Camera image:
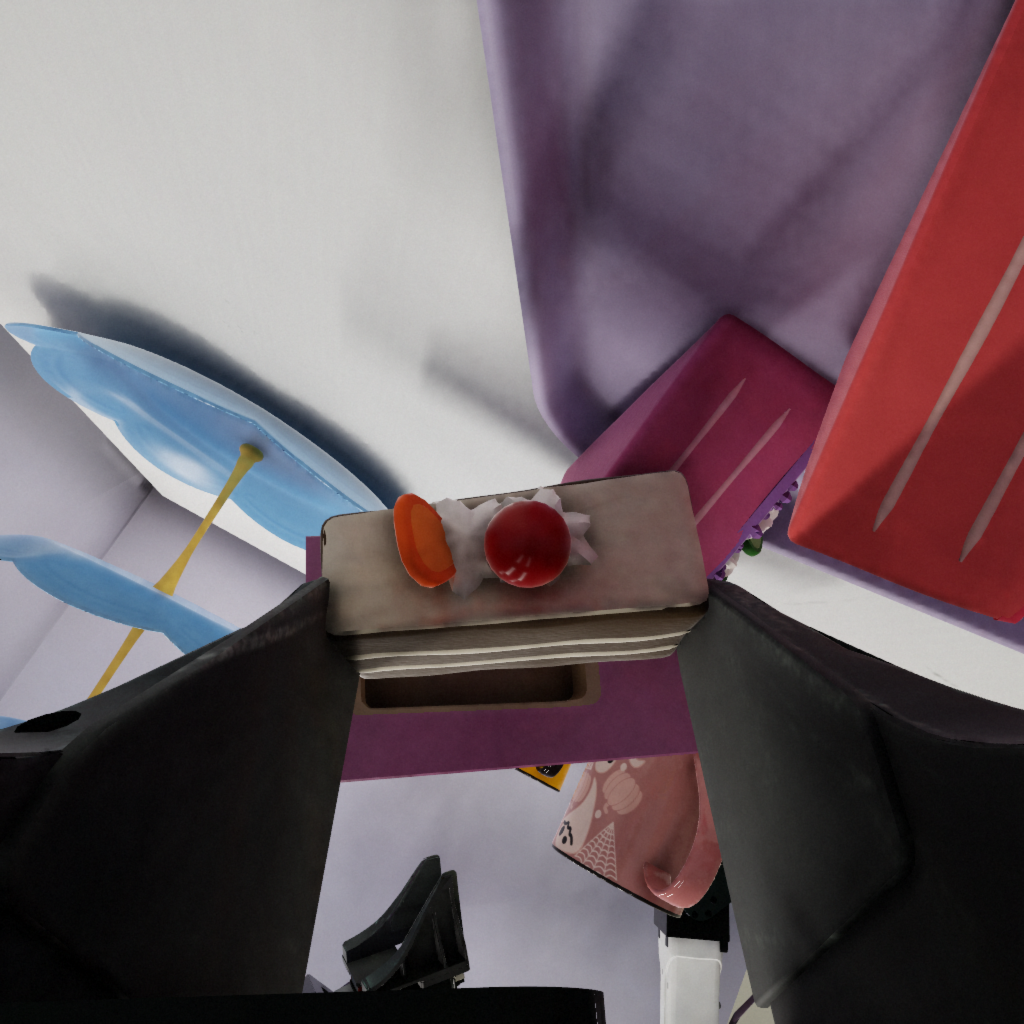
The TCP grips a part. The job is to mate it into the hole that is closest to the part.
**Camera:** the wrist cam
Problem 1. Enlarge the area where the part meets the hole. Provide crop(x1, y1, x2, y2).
crop(230, 420, 710, 900)
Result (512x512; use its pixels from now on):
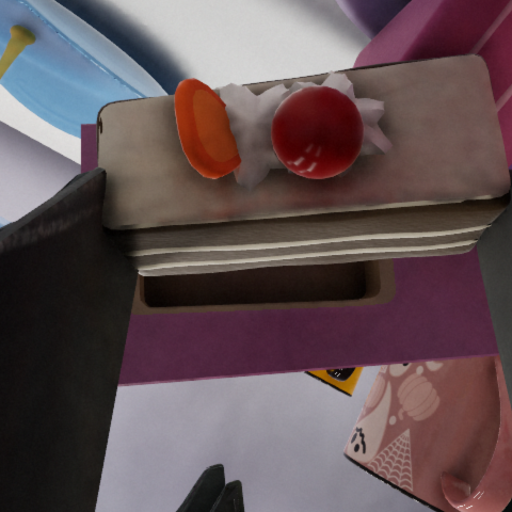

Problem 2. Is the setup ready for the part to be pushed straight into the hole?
No. Tilt the part's rear end 7° right and 8° toward the bottom of the picture, pivoting on its leading end. Move the part 2 mm left and 4 mm toward the bottom of the picture. Then guide it straight in.
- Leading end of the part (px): x=299, y=203
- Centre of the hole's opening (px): x=260, y=253
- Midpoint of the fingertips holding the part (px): x=305, y=151
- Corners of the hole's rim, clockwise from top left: x=137, y=207, x=372, y=195, x=382, y=297, x=139, y=314
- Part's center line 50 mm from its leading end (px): x=300, y=105
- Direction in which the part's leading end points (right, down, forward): [-0.01, 0.40, 0.92]
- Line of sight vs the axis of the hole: 6°
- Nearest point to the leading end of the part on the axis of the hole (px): x=287, y=225
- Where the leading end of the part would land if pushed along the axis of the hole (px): x=268, y=238
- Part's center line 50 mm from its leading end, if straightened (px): x=343, y=153
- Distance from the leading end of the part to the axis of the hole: 5 mm
